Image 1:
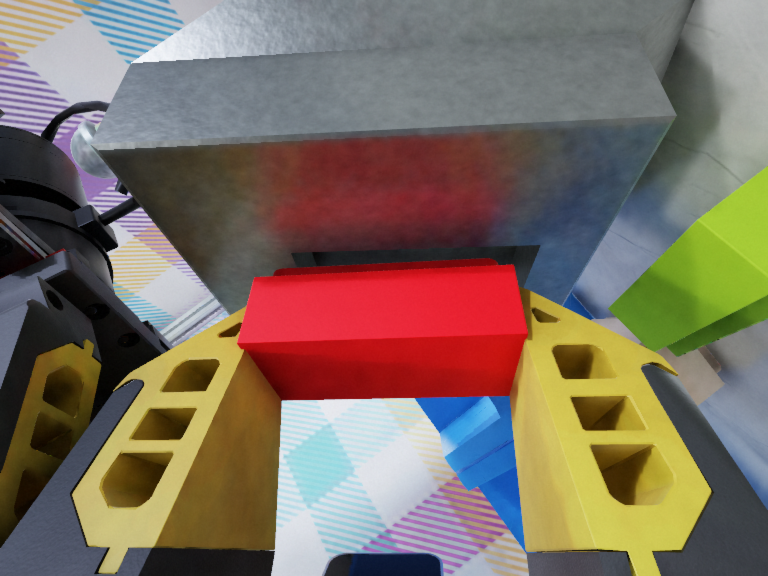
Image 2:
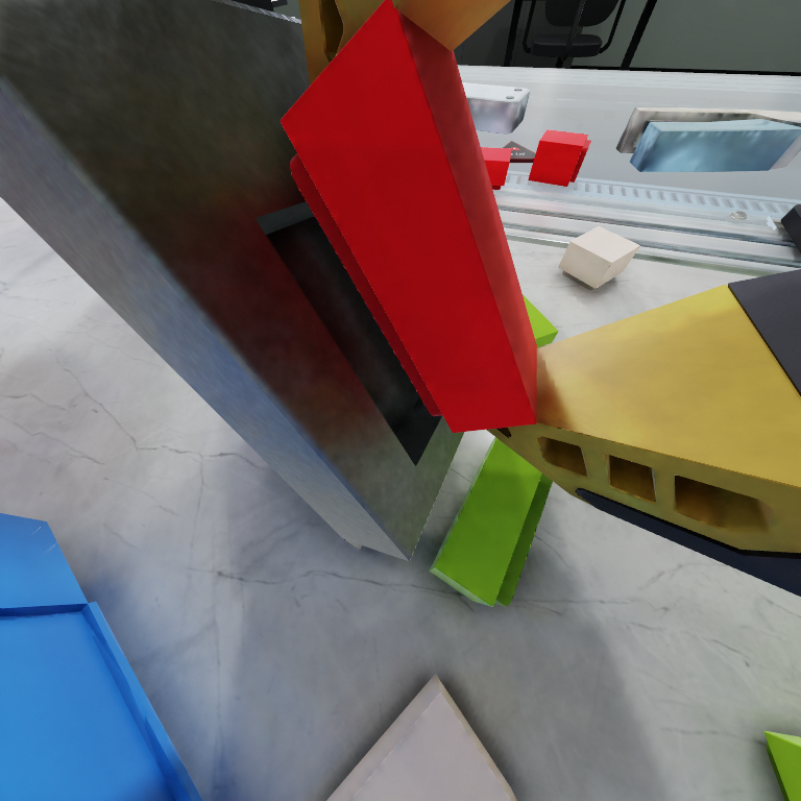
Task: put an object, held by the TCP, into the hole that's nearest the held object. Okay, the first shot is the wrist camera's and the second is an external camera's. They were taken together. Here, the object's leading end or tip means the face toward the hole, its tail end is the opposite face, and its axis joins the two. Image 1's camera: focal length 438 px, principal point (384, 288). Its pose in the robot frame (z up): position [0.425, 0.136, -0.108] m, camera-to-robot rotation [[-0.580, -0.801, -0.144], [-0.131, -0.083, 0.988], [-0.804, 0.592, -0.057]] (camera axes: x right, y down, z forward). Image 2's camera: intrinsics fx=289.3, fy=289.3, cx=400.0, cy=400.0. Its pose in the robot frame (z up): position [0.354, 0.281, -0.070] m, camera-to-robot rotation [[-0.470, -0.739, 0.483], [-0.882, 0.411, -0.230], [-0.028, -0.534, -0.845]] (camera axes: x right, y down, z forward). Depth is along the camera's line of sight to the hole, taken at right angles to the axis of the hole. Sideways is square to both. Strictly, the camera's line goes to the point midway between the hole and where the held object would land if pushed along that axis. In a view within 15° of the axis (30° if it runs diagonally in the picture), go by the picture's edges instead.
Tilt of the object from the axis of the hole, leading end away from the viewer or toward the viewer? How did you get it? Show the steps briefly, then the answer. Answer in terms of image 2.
Leading end at (396, 296)
20 mm back along its center line: (478, 260)
If it were straight, that would be at (475, 265)
The difference has a component of 4.3 px away from the viewer
At about 1.82 px/mm, that's 4.3 / 1.82 = 2.4 mm
Its tail end leans asin(2.4 / 20) = 7° that way, so its leading end points toward the viewer
=> toward
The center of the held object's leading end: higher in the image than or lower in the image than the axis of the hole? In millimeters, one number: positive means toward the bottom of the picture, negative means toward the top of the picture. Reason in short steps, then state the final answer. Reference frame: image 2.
Leading end at (396, 296), hole at (388, 335)
Gap along the axis ≈ 5.6 mm
Pushed straight in, it lands at (379, 302)
Its miss has a component of 33.4 px toward the top of the picture
Scale that way ≈ 4.1 px/mm
Offset = 33.4 / 4.1 = 8.1 mm
=> -8.1
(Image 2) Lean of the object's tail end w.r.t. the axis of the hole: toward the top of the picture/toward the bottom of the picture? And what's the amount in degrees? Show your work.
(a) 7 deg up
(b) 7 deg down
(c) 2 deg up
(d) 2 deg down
Leading end at (396, 296)
20 mm back along its center line: (478, 260)
If it were straight, that would be at (475, 265)
The difference has a component of 4.3 px toward the top of the picture
At about 5.39 px/mm, that's 4.3 / 5.39 = 0.8 mm
Its tail end leans asin(0.8 / 20) = 2° that way, so its leading end points toward the bottom of the picture
=> c
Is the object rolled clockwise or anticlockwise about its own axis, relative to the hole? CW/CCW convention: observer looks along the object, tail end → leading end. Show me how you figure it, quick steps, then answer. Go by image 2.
Across its leading end, its midline runs from (323, 154) to (444, 389)
Matched to the hole, that would run from (326, 154) to (443, 391)
So it's rolled about 2° anticlockwise
=> anticlockwise
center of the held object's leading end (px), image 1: (387, 293)
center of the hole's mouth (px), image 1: (414, 281)
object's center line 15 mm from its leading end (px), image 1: (385, 340)
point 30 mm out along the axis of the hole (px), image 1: (417, 382)
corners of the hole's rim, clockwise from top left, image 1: (290, 252), (540, 244), (516, 305), (315, 309)
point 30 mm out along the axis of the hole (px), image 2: (505, 301)
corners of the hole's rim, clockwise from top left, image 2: (254, 218), (356, 184), (454, 393), (415, 466)
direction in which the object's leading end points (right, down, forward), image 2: [-0.82, 0.16, 0.54]
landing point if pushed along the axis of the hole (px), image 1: (387, 276)
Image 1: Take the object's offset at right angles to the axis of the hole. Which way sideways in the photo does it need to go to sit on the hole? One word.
right
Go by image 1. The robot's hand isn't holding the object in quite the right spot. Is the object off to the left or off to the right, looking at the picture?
It's off to the left.
